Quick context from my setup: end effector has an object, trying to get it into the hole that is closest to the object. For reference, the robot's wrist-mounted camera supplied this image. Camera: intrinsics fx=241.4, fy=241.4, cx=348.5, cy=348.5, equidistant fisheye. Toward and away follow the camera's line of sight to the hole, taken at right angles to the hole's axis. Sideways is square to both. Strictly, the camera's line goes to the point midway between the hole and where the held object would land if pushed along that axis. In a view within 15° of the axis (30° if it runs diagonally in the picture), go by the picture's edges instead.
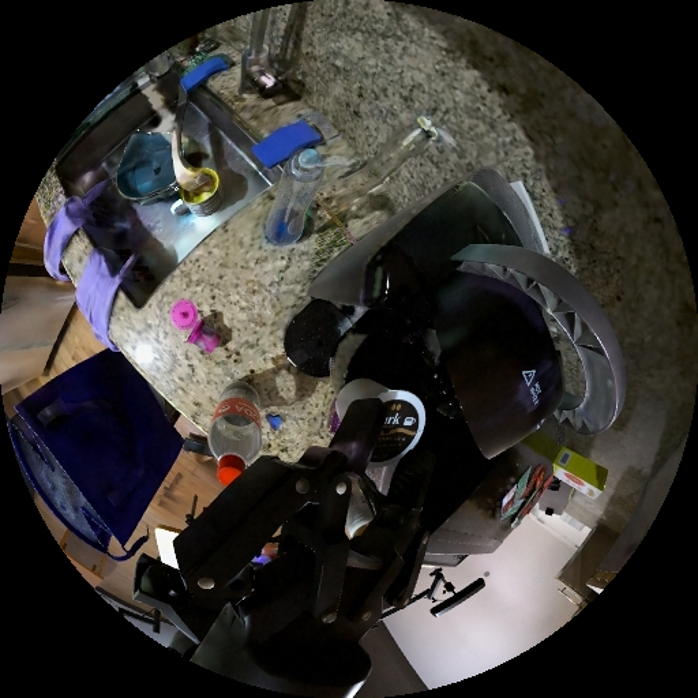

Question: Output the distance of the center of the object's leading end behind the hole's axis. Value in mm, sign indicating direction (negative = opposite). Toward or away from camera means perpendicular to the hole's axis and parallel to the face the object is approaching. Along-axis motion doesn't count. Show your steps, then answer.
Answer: Leading end at [359, 402], hole at [397, 393]
Gap along the axis ≈ 3.7 mm
Pushed straight in, it lands at [357, 400]
Its miss has a component of 26.7 px toward the viewer
Scale that way ≈ 1.07 px/mm
Offset = 26.7 / 1.07 = 25.0 mm
=> -25.0
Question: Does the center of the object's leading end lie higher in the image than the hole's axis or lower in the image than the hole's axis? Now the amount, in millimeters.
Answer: lower, 22.6 mm
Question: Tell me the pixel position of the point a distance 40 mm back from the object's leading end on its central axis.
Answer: [386, 429]
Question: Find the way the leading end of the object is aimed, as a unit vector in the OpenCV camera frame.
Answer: [-0.34, -0.22, 0.91]
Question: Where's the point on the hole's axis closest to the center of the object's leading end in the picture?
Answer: [400, 395]
